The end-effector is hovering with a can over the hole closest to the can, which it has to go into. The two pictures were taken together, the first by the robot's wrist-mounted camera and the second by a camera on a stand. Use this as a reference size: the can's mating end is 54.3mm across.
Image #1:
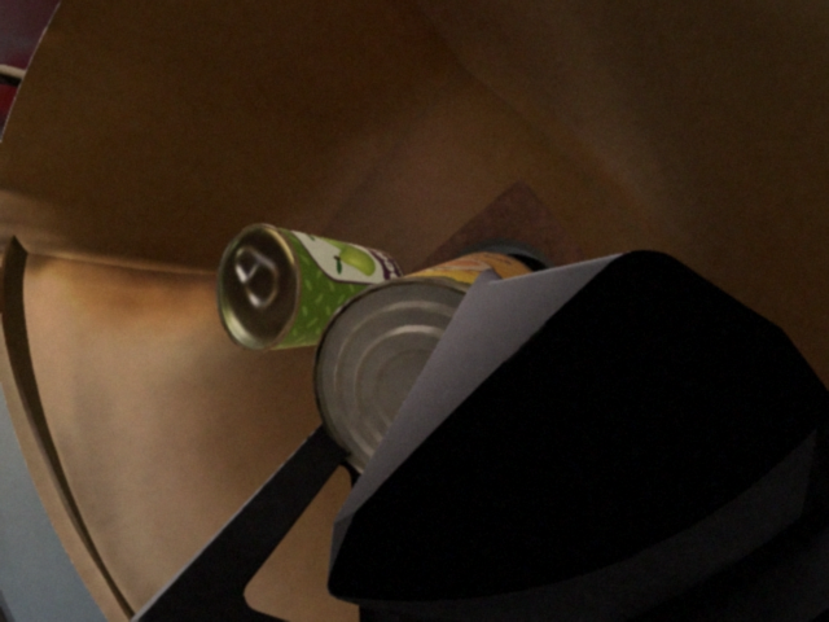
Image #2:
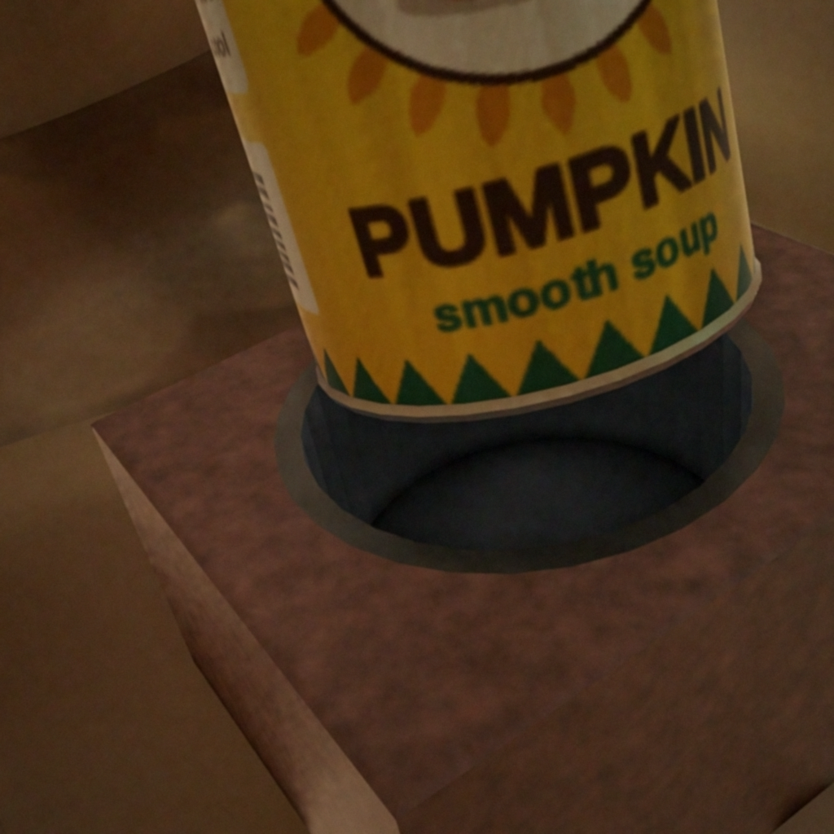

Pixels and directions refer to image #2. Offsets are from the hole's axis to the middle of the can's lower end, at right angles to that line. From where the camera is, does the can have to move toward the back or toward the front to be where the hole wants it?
front
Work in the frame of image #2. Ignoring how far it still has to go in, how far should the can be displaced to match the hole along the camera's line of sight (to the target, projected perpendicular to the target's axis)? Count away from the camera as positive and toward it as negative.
-3 mm
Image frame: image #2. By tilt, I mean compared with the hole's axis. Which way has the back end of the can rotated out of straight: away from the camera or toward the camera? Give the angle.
Away from the camera, 11°
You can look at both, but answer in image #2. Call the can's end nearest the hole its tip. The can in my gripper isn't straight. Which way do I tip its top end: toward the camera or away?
Toward the camera.
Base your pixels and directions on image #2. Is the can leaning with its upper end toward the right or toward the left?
Its upper end is leaning toward the left.
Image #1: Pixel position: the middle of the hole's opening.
(498, 309)
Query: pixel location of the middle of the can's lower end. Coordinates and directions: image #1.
(487, 316)
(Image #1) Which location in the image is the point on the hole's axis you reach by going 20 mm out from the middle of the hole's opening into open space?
(485, 309)
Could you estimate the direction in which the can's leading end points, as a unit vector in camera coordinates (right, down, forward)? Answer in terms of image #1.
[0.33, -0.20, 0.92]
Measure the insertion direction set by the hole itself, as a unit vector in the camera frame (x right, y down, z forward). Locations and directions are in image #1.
[0.44, -0.01, 0.90]
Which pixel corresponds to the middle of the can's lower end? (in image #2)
(531, 317)
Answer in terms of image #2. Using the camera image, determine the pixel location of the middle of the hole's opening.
(519, 393)
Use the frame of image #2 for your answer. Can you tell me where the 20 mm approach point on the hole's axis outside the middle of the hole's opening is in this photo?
(499, 253)
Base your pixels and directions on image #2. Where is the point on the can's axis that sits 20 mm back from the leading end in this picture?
(493, 158)
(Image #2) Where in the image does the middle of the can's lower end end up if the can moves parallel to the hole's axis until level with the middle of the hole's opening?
(539, 377)
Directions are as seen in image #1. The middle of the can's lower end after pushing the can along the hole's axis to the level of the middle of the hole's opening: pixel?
(492, 316)
